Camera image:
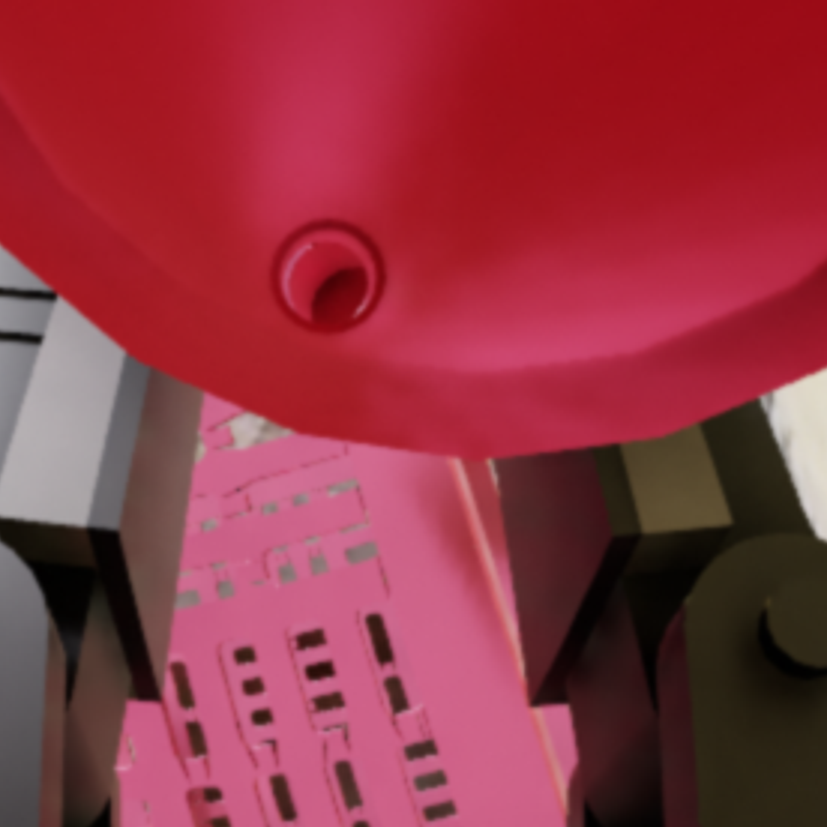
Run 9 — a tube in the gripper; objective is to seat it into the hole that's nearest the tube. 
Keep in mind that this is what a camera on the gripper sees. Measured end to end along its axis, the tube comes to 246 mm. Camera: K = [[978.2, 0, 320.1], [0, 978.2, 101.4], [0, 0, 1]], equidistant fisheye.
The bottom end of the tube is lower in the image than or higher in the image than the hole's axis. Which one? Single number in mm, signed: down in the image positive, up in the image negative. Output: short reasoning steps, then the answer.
Lower end at [325, 283], hole at [334, 283]
Gap along the axis ≈ 13.2 mm
Pushed straight in, it lands at [339, 299]
Its miss has a component of 16.8 px down in the image
Scale that way ≈ 4.24 px/mm
Offset = 16.8 / 4.24 = 4.0 mm
Answer: +4.0
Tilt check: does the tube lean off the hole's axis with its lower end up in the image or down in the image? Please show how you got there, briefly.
Lower end at [325, 283]
50 mm back along its center line: [330, 268]
If it were straight, that would be at [258, 196]
The difference has a component of 70.8 px down in the image
At about 5.74 px/mm, that's 70.8 / 5.74 = 12.3 mm
Its top leans asin(12.3 / 50) = 14° that way, so its lower end points up in the image
Answer: up
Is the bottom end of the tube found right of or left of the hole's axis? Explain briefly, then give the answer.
Lower end at [325, 283], hole at [334, 283]
Gap along the axis ≈ 13.2 mm
Pushed straight in, it lands at [339, 299]
Its miss has a component of 4.6 px right
Scale that way ≈ 4.36 px/mm
Offset = 4.6 / 4.36 = 1.1 mm
Answer: right
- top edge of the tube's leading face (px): [325, 240]
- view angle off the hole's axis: 21°
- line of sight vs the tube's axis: 3°
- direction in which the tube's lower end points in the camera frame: [-0.01, 0.23, 0.97]
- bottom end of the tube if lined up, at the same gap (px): [320, 265]
